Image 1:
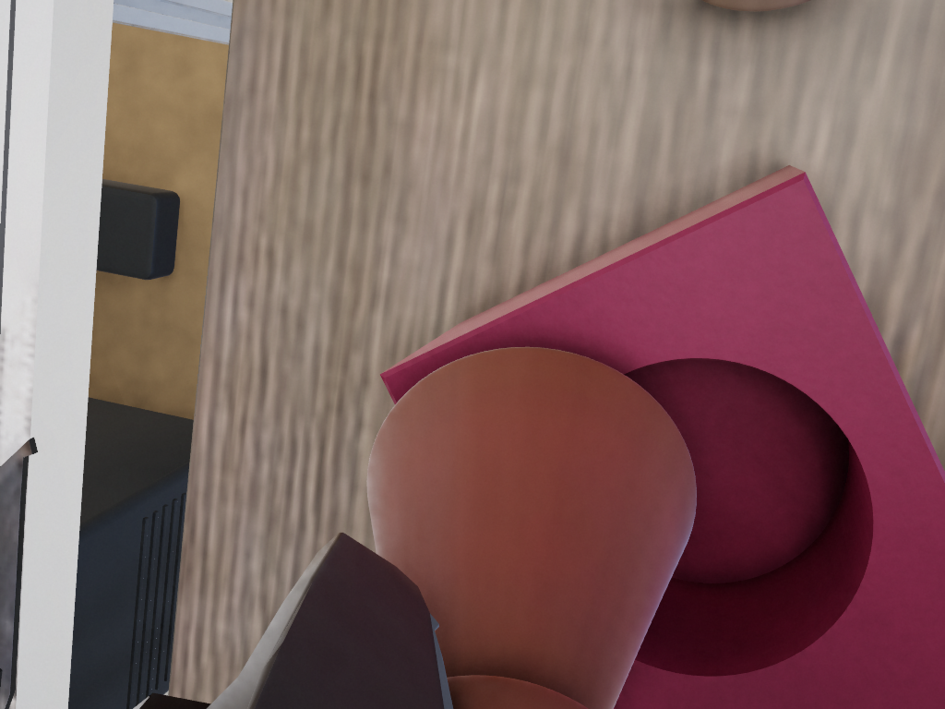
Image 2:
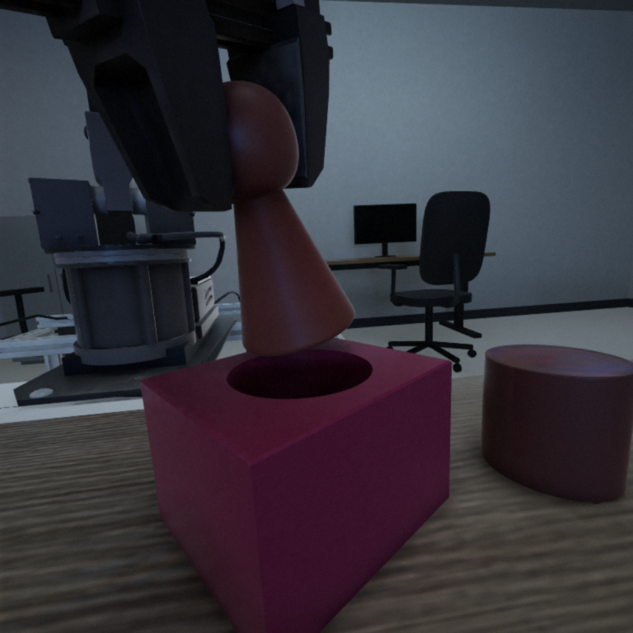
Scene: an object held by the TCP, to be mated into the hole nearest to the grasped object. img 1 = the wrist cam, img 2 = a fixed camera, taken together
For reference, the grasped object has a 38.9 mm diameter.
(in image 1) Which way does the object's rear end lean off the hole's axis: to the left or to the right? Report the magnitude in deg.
right, 11°

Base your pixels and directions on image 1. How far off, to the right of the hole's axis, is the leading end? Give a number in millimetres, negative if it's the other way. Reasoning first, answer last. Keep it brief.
Leading end at [530, 491], hole at [698, 521]
Gap along the axis ≈ 7.8 mm
Pushed straight in, it lands at [541, 472]
Its miss has a component of 164.5 px to the left
Scale that way ≈ 8.13 px/mm
Offset = 164.5 / 8.13 = 20.2 mm
Answer: -20.2

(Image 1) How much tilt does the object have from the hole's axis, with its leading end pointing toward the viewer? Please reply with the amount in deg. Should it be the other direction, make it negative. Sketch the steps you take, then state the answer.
Leading end at [530, 491]
30 mm back along its center line: [511, 659]
If it were straight, that would be at [473, 585]
The difference has a component of 61.7 px away from the viewer
At about 9.68 px/mm, that's 61.7 / 9.68 = 6.4 mm
Its rear end leans asin(6.4 / 30) = 12° that way, so its leading end points toward the viewer
Answer: 12
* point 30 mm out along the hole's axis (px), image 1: [687, 619]
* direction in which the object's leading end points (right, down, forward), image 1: [0.11, -0.43, 0.90]
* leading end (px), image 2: [299, 327]
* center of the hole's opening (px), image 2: [300, 369]
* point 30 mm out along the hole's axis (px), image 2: [293, 262]
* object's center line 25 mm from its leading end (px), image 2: [277, 256]
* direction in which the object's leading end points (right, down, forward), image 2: [0.26, 0.90, 0.35]
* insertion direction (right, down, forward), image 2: [0.05, 0.98, 0.18]
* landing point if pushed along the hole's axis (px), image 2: [300, 349]

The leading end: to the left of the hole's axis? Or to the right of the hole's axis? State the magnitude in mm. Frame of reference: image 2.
right, 0.6 mm

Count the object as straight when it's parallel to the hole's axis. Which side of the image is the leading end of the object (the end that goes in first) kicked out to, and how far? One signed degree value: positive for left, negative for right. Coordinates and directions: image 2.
-13°
